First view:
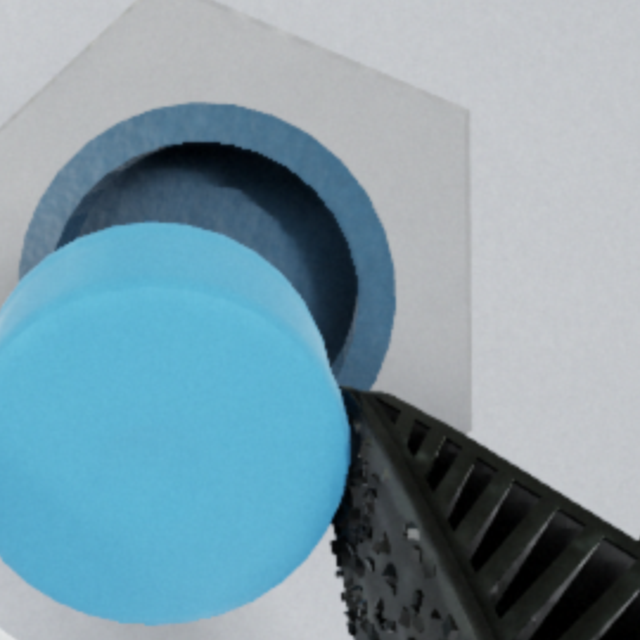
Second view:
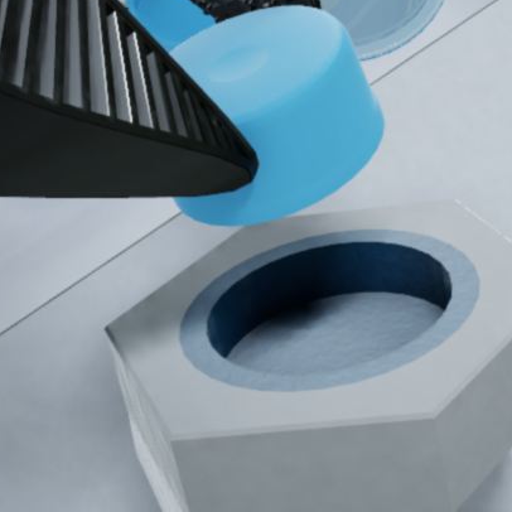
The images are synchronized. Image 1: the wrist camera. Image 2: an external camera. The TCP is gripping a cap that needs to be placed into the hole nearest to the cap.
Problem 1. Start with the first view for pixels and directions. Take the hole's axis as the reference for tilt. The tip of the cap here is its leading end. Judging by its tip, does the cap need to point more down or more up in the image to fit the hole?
down

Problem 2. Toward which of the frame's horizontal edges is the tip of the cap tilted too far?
Toward the top edge

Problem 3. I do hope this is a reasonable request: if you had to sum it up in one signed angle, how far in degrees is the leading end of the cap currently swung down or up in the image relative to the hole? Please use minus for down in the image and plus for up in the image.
+5.7°

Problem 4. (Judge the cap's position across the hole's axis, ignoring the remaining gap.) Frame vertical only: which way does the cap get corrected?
Toward the top

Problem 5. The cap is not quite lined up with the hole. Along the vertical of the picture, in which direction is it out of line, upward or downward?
Downward

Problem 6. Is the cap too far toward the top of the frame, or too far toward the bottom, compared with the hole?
Too far toward the bottom

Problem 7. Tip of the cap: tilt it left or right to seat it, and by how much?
Right by 11.5°
